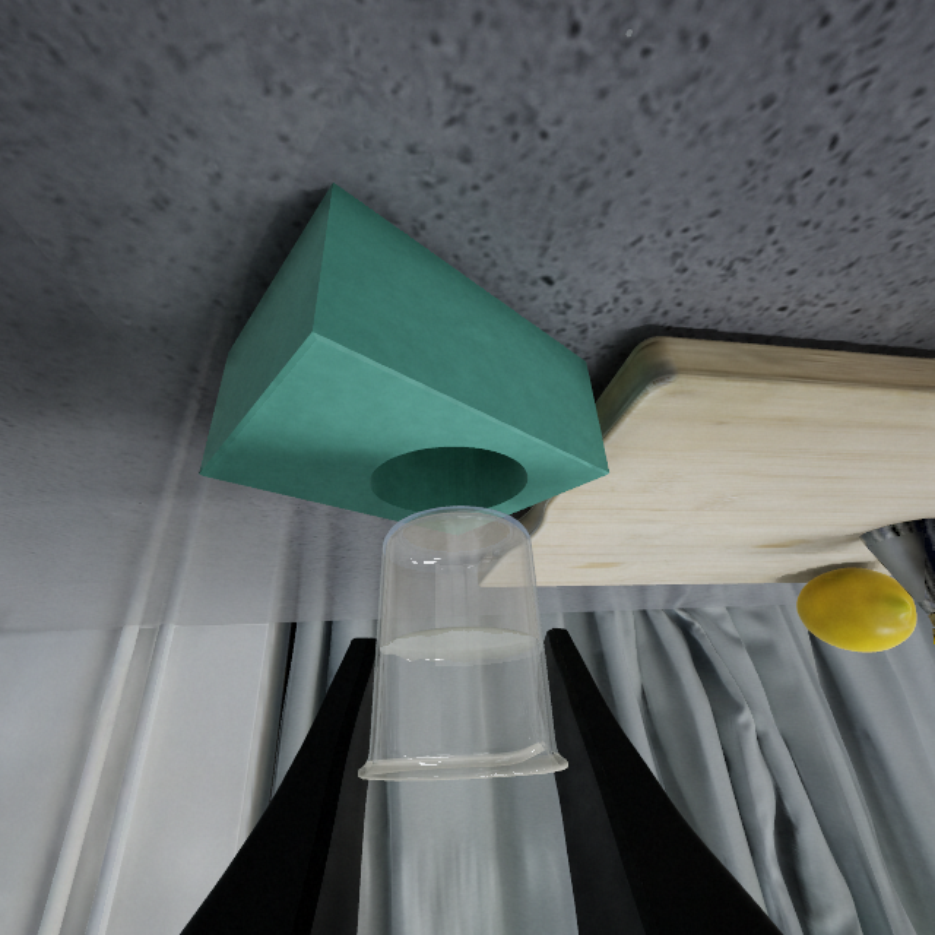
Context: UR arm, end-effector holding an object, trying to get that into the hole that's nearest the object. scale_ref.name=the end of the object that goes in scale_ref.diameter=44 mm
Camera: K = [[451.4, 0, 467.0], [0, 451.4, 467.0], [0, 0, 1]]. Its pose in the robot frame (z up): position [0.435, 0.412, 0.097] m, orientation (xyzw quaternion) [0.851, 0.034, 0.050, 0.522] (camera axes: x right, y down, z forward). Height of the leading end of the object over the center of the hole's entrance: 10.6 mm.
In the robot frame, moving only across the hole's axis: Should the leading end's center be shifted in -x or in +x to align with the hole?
-x

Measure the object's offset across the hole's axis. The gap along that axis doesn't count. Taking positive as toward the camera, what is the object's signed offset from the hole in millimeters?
-11 mm

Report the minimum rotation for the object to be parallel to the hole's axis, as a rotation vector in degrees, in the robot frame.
[5, 1, 0]

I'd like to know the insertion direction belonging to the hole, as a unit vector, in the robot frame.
[0.00, 0.00, -1.00]

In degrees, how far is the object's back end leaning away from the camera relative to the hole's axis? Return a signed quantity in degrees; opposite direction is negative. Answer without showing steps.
-5

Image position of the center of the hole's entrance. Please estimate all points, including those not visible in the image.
[449, 485]

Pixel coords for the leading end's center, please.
[456, 532]

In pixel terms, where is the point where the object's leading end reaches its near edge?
[456, 501]

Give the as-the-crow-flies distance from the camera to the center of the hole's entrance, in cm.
13.2 cm

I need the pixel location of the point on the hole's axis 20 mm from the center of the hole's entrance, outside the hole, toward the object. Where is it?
[451, 552]

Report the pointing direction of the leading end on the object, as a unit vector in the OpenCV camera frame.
[-0.04, -0.85, 0.52]

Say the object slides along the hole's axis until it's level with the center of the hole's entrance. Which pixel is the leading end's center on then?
[455, 499]
